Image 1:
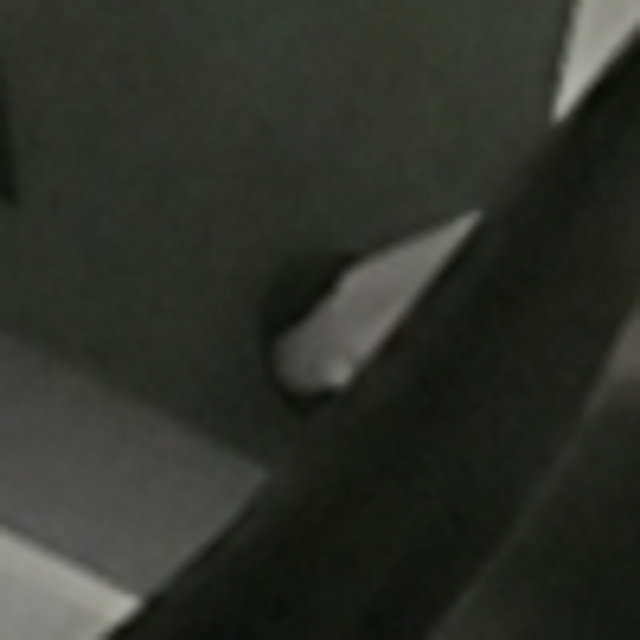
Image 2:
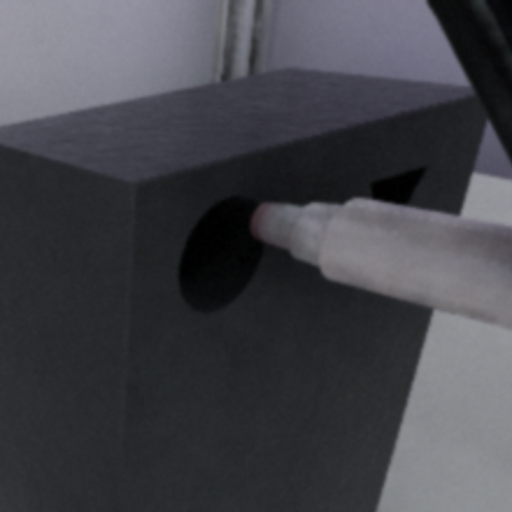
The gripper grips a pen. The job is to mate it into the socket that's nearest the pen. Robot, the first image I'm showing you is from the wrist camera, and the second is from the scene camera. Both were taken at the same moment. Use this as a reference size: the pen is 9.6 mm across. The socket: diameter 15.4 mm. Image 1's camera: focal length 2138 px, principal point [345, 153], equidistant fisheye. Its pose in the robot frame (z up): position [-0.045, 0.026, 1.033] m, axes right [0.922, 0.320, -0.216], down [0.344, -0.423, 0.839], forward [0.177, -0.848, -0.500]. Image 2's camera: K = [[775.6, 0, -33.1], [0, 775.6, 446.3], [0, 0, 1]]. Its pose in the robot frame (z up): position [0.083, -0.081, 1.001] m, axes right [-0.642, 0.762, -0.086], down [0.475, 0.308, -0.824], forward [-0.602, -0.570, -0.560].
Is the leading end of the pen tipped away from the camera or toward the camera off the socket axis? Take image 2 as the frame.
Toward
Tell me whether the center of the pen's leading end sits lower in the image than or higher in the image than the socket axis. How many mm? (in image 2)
Higher, 6 mm
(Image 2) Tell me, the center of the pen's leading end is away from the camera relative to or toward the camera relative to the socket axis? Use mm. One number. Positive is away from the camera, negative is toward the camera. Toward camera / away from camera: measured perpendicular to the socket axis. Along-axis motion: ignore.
2
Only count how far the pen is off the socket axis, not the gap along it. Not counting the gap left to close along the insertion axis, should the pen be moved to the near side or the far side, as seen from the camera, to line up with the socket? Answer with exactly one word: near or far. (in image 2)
near
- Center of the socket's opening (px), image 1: [339, 342]
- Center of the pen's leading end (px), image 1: [292, 365]
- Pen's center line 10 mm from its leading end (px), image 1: [366, 335]
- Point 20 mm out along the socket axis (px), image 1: [508, 280]
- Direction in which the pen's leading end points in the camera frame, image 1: [-0.55, 0.29, 0.78]
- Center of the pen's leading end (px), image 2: [255, 219]
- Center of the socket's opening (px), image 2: [223, 256]
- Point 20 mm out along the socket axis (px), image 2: [357, 303]
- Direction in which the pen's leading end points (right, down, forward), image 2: [-0.56, -0.40, 0.72]
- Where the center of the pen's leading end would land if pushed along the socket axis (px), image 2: [249, 217]
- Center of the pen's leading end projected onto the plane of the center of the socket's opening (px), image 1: [284, 367]
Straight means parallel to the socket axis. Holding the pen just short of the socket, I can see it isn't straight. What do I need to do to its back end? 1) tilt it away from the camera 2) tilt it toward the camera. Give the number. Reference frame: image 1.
1
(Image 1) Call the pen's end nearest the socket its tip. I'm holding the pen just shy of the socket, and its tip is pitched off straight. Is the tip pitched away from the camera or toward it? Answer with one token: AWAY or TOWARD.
AWAY
